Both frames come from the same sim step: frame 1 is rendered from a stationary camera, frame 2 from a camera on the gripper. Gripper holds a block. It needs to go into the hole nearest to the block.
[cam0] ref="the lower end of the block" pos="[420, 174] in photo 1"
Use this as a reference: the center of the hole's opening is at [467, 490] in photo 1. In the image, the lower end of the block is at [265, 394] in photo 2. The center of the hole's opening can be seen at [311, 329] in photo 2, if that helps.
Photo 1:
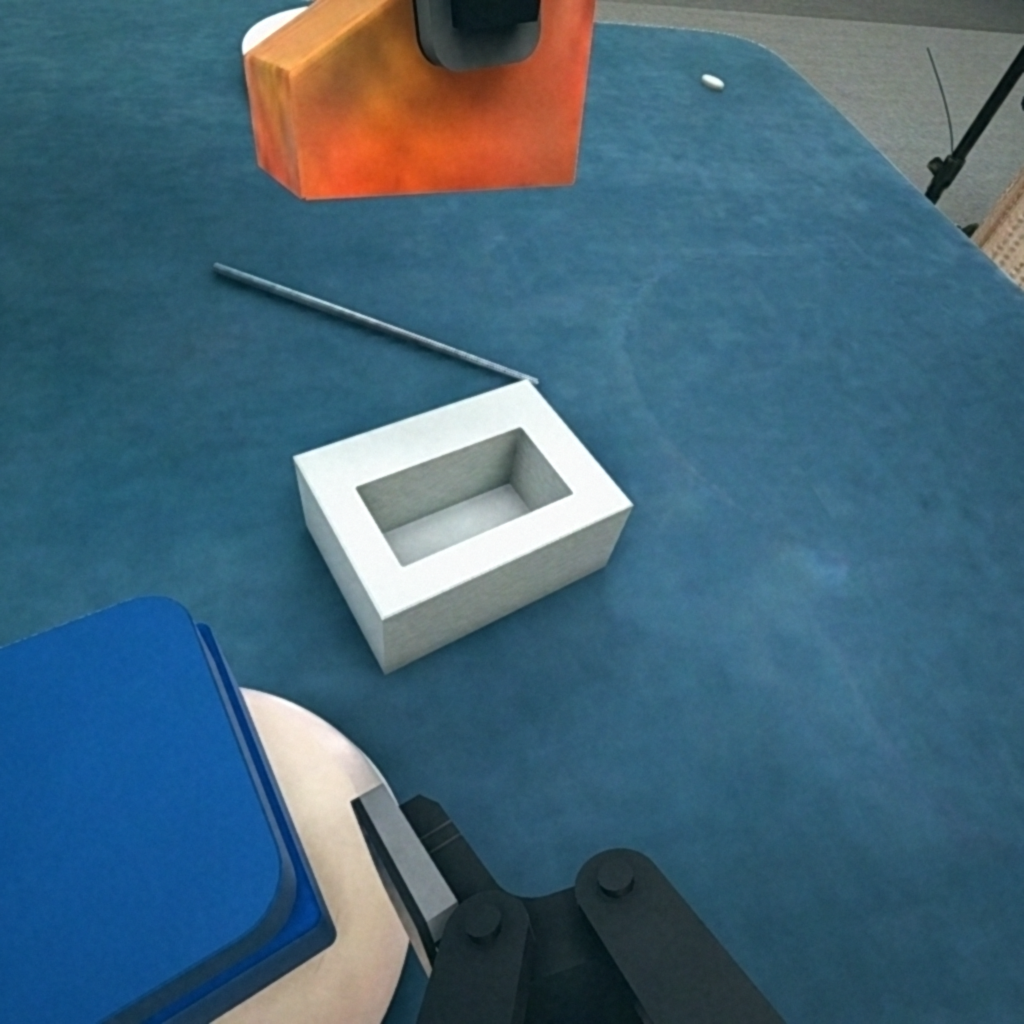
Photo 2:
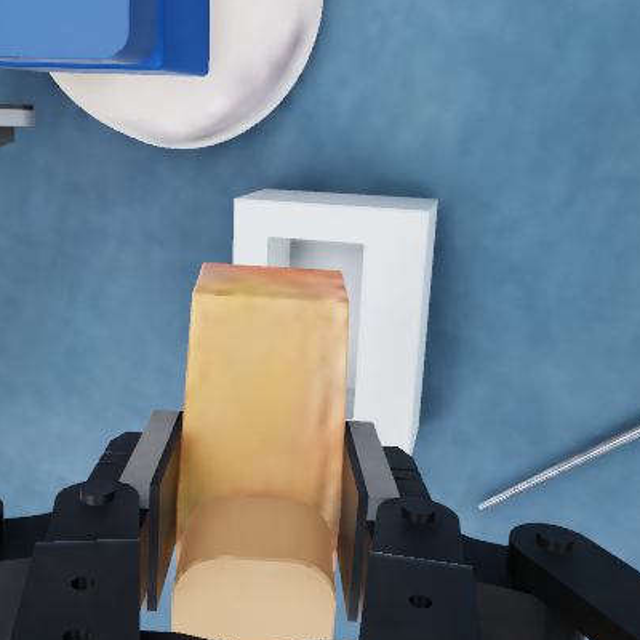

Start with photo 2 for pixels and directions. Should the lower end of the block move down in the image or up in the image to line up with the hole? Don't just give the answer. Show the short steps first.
Leading end at [265, 394], hole at [311, 329]
Gap along the axis ≈ 105.5 mm
Pushed straight in, it lands at [347, 295]
Its miss has a component of 36.1 px up in the image
Scale that way ≈ 2.65 px/mm
Offset = 36.1 / 2.65 = 13.6 mm
Answer: Down
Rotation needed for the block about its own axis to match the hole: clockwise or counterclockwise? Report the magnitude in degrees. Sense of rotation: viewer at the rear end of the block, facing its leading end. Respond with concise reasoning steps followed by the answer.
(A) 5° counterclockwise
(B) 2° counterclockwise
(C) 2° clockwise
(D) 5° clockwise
Across its leading end, its midline runs from [199, 390] to [331, 397]
Matched to the hole, that would run from [199, 392] to [331, 395]
So it's rolled about 2° clockwise
Answer: B
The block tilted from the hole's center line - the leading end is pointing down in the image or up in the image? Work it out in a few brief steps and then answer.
Leading end at [265, 394]
50 mm back along its center line: [258, 525]
If it were straight, that would be at [182, 492]
The difference has a component of 28.6 px down in the image
At about 5.31 px/mm, that's 28.6 / 5.31 = 5.4 mm
Its rear end leans asin(5.4 / 50) = 6° that way, so its leading end points up in the image
Answer: Up
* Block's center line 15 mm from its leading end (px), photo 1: [419, 94]
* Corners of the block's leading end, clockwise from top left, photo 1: [257, 164], [505, 156], [575, 184], [301, 199]
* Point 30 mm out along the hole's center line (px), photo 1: [474, 430]
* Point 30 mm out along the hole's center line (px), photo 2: [290, 352]
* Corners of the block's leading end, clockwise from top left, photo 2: [202, 262], [342, 270], [320, 510], [196, 503]
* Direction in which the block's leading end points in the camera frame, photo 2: [0.01, -0.35, 0.94]
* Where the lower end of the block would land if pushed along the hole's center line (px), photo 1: [413, 478]
